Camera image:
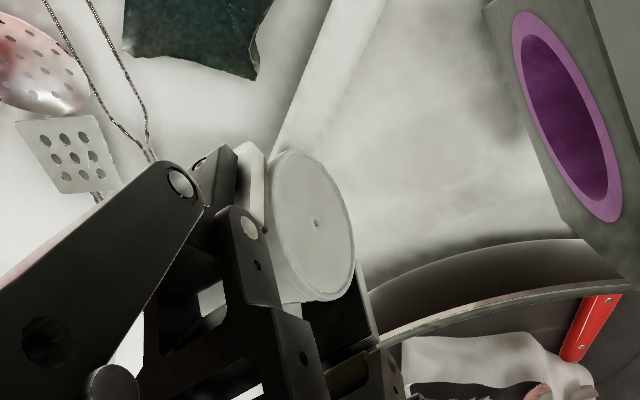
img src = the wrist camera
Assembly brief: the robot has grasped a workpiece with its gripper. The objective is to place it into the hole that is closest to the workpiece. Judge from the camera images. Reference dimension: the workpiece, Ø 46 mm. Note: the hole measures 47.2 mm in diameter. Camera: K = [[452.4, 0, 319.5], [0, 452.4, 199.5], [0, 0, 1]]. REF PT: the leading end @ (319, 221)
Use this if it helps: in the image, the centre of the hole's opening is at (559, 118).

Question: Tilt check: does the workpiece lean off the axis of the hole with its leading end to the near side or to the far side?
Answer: near side

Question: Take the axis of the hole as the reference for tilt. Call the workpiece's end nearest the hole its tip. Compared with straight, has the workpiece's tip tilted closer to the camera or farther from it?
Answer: Closer to the camera.

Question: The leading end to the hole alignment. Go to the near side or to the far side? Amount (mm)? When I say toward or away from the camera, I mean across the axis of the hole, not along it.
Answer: 4.9 mm to the far side

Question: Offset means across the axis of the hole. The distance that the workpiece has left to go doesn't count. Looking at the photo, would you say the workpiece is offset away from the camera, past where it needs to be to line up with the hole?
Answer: No

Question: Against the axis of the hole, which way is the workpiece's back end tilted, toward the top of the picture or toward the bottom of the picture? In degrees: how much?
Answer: 5.0° up
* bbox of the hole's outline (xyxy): [520, 34, 607, 201]
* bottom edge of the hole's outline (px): (596, 201)
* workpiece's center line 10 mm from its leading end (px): (291, 230)
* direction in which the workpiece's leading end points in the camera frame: [0.85, -0.28, -0.45]
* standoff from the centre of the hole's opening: 70.8 mm
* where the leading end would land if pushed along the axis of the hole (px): (565, 118)
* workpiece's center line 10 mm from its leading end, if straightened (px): (290, 233)
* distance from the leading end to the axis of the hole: 4.9 mm
